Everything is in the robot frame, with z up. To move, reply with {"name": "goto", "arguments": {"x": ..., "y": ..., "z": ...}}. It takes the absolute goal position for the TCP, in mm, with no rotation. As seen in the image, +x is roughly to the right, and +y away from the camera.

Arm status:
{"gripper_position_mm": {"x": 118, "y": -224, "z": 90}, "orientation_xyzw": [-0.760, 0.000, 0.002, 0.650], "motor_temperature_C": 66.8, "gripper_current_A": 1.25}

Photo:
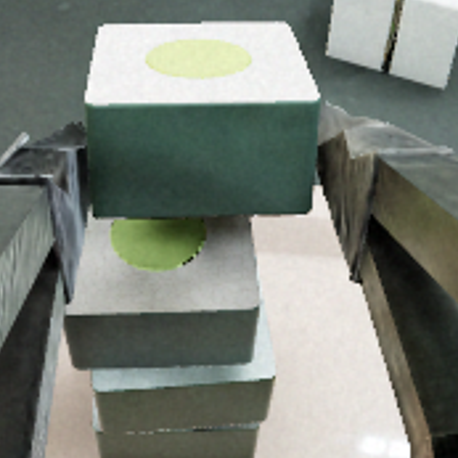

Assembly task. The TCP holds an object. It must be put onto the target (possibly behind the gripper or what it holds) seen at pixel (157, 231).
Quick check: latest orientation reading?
[-0.760, 0.000, 0.002, 0.650]
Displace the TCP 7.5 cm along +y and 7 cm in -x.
{"name": "goto", "arguments": {"x": 48, "y": -149, "z": 90}}
